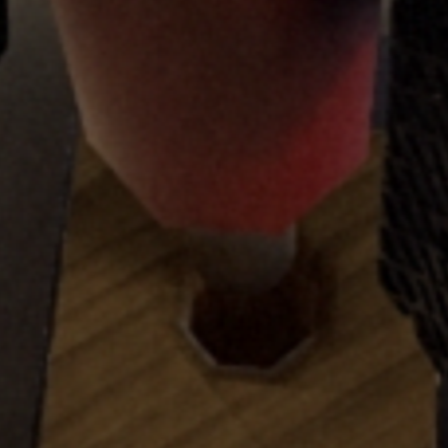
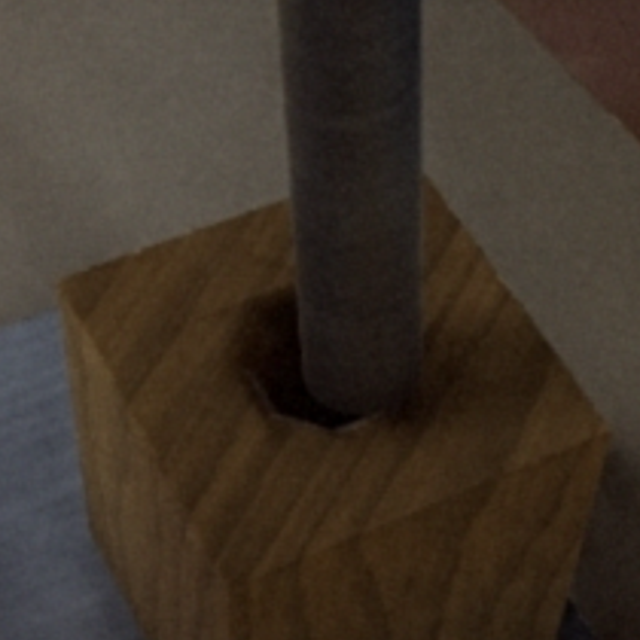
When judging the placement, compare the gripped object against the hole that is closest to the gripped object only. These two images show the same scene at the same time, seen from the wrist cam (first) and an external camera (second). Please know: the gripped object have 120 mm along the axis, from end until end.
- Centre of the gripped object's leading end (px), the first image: x=241, y=244
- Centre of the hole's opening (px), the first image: x=247, y=295
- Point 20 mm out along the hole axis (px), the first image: x=241, y=197
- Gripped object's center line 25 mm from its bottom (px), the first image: x=234, y=159
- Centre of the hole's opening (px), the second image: x=328, y=352
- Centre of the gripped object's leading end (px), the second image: x=363, y=377
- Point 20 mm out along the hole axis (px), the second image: x=339, y=154
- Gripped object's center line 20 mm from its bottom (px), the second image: x=354, y=153
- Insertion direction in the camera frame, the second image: [-0.04, 0.55, 0.83]
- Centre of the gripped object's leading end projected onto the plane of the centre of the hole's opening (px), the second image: x=362, y=386
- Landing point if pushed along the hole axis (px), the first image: x=241, y=249
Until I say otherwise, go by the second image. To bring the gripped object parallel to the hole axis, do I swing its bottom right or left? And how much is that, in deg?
5° left
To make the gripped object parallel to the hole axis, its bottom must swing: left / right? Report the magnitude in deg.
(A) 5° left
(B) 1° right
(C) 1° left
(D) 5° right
A
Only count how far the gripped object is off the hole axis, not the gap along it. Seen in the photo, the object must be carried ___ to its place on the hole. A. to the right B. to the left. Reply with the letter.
B
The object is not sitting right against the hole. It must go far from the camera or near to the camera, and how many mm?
Far from the camera, by 2.8 mm.
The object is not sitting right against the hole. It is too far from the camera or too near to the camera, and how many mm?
Too near to the camera, by 2.8 mm.
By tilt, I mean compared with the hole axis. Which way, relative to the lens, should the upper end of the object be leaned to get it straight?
Toward the lens
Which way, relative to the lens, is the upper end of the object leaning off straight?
Away from the lens
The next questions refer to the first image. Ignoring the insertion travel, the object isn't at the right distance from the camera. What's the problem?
It's too far from the camera.
